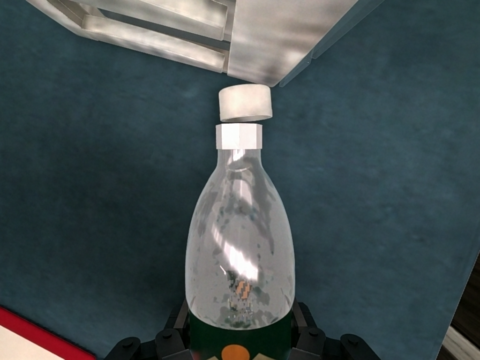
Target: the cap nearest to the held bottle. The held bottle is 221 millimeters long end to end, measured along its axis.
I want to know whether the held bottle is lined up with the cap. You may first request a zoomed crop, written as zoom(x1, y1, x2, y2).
zoom(130, 80, 330, 280)
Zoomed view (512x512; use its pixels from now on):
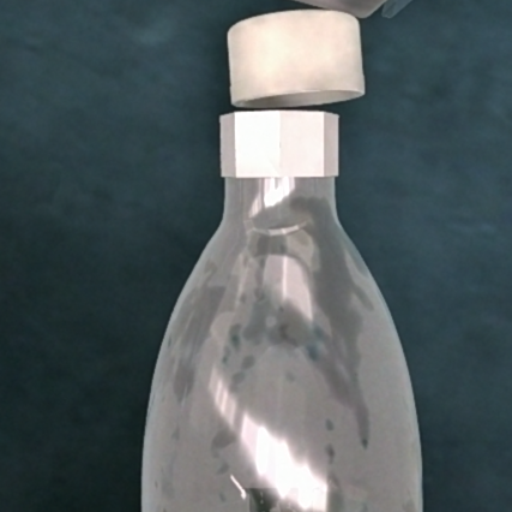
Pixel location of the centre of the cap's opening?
(298, 99)
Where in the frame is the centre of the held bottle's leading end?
(279, 115)
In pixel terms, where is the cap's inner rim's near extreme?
(298, 92)
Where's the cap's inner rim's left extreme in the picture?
(240, 104)
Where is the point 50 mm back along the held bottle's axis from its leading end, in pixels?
(280, 330)
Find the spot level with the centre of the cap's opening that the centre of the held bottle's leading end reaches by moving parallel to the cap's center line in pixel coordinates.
(277, 96)
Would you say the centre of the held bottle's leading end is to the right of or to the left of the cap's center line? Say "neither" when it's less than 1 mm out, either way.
left
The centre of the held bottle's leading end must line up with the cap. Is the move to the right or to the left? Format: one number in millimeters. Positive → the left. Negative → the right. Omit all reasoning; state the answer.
-4.6
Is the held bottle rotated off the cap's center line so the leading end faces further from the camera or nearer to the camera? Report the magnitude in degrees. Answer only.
nearer, 1°
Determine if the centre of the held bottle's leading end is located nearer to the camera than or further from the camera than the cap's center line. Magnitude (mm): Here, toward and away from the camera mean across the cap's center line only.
Unclear from this view: probably between 16.0 mm nearer and 4.0 mm nearer. I'd look again from closer, or from another side.
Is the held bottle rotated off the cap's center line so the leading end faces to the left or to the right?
right
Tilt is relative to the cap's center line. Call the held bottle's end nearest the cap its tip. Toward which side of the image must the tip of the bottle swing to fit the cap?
Left
